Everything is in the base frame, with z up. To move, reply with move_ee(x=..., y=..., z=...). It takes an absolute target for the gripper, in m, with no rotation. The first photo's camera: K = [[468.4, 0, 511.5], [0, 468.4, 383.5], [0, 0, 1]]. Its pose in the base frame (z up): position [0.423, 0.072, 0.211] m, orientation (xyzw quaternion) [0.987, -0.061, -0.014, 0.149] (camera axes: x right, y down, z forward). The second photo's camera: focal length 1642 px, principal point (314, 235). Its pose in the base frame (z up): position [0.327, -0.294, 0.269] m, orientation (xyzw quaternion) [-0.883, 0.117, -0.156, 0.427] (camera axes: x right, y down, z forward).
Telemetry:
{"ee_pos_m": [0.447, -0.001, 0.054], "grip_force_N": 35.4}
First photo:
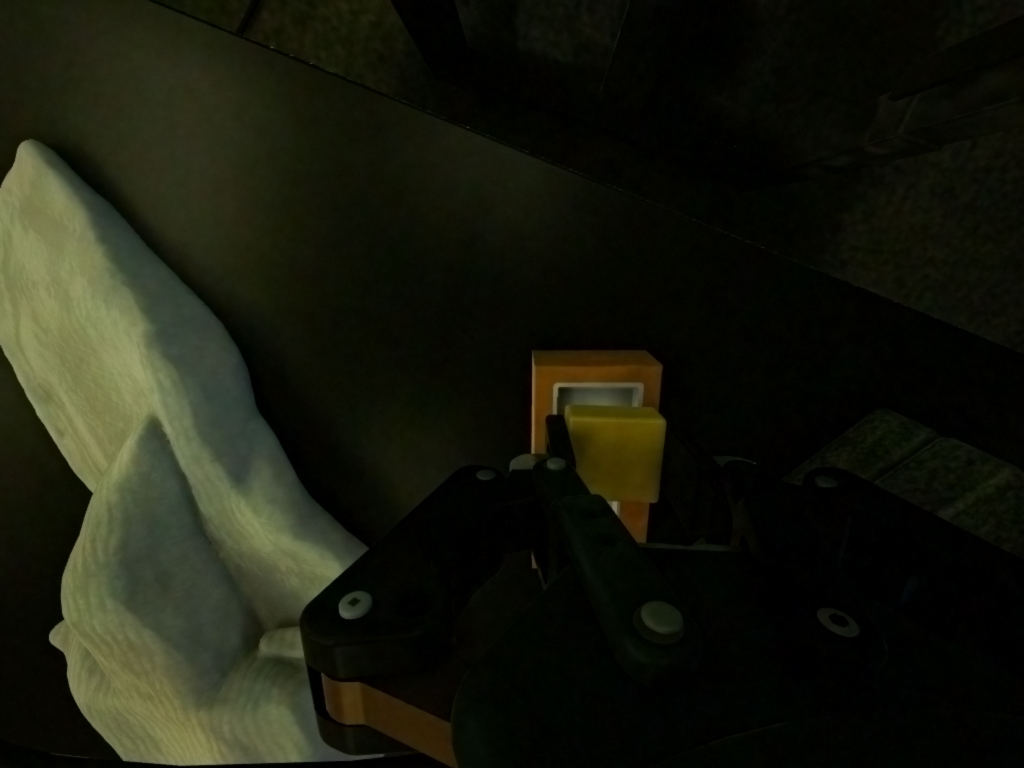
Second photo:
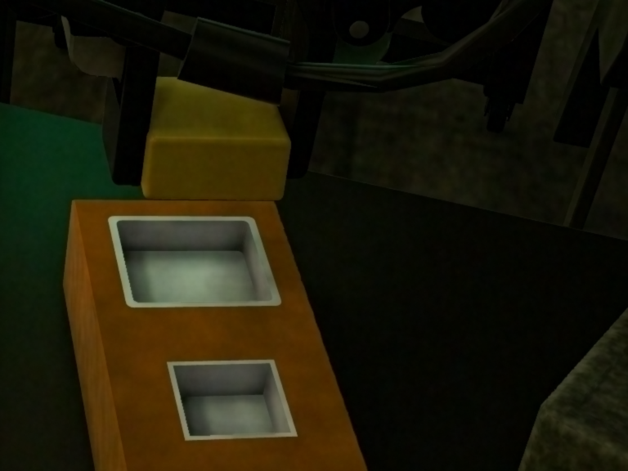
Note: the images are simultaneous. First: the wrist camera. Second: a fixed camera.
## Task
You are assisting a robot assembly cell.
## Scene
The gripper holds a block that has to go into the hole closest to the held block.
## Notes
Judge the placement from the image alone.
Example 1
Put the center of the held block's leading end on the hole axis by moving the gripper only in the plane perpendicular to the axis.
move_ee(x=0.447, y=-0.003, z=0.054)
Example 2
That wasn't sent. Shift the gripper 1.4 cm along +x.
move_ee(x=0.461, y=-0.001, z=0.054)
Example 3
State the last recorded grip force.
35.4 N
